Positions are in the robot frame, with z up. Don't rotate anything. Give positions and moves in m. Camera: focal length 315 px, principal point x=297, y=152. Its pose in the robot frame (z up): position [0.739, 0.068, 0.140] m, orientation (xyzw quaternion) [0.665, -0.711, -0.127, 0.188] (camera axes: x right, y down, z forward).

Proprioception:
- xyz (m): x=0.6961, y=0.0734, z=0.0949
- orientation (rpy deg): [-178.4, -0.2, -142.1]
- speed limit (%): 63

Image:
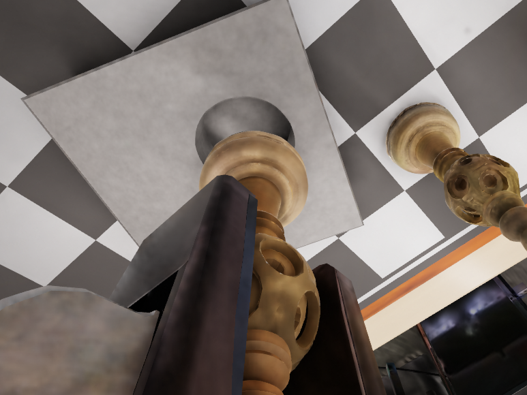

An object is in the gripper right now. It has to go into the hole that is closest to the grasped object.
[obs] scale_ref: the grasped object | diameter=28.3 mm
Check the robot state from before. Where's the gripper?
x=0.6961, y=0.0734, z=0.0949
